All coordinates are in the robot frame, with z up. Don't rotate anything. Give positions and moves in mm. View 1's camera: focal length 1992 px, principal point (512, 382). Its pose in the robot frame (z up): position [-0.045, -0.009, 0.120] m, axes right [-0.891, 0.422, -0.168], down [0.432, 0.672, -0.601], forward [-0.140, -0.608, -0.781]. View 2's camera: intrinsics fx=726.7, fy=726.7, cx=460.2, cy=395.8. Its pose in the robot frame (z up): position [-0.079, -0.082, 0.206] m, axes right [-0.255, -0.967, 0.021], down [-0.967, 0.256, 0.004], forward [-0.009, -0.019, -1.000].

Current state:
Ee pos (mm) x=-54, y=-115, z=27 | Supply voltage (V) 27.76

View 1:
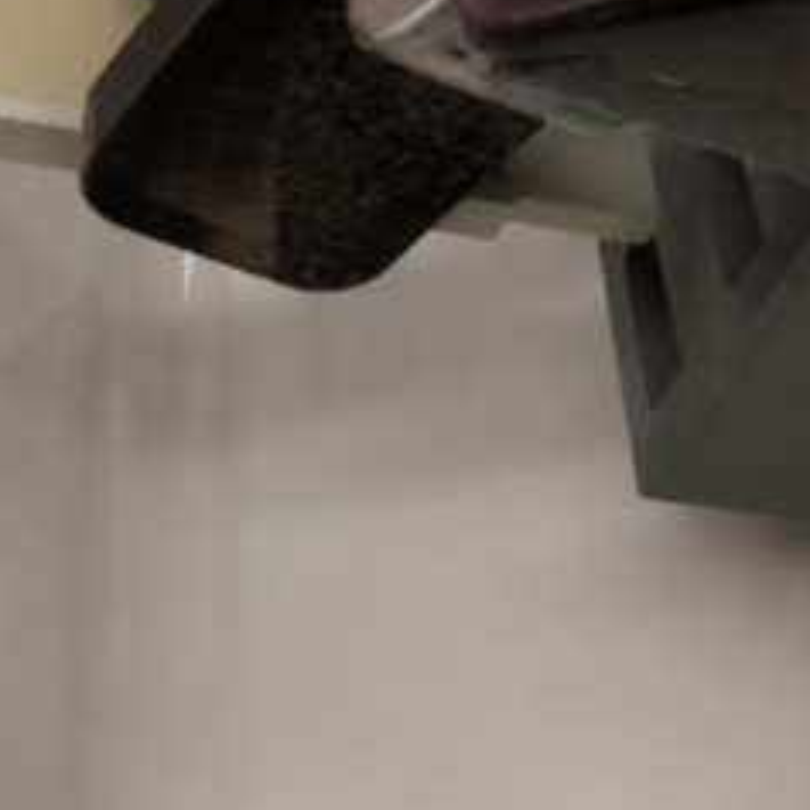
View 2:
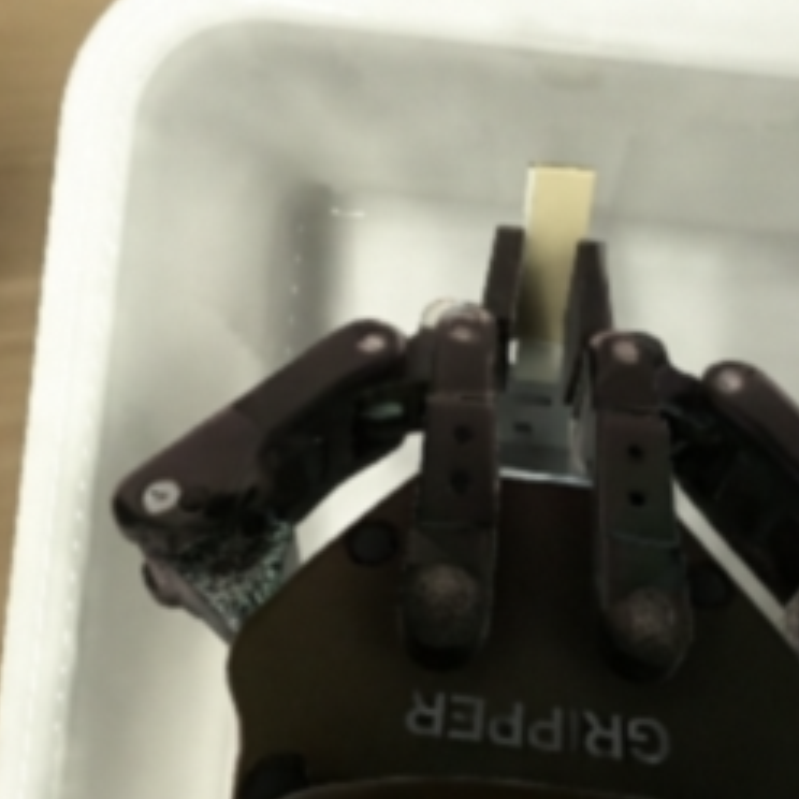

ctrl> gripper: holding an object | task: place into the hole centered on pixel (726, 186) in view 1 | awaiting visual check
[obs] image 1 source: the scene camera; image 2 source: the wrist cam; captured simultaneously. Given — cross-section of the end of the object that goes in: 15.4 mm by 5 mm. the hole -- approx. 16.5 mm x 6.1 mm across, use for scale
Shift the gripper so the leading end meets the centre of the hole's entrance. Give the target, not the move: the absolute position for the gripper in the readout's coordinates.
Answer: x=-58, y=-109, z=28

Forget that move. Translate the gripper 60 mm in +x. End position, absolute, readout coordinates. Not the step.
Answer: x=6, y=-115, z=27
